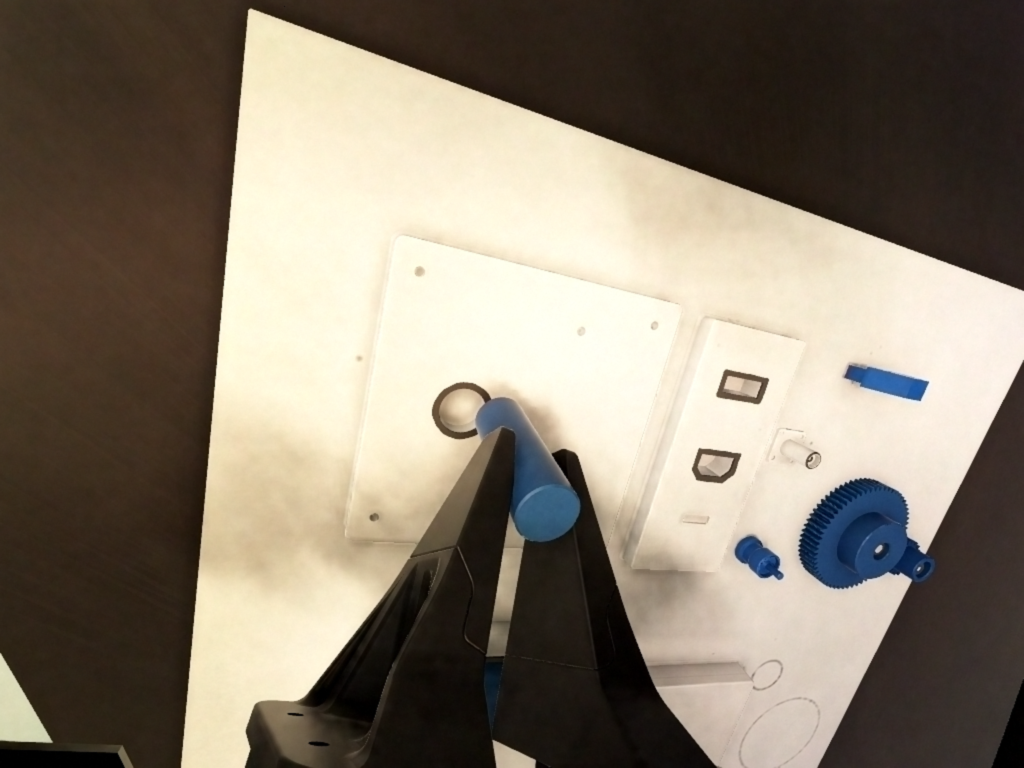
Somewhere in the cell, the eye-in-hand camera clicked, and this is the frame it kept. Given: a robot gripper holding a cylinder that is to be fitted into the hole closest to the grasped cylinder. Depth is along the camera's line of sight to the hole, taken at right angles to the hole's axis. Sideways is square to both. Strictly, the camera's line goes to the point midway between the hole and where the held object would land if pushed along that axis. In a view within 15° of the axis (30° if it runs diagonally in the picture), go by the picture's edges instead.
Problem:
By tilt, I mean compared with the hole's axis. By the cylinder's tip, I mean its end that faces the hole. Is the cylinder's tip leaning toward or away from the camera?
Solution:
It's leaning toward the camera.

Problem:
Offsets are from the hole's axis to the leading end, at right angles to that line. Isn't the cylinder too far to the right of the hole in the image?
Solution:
Yes
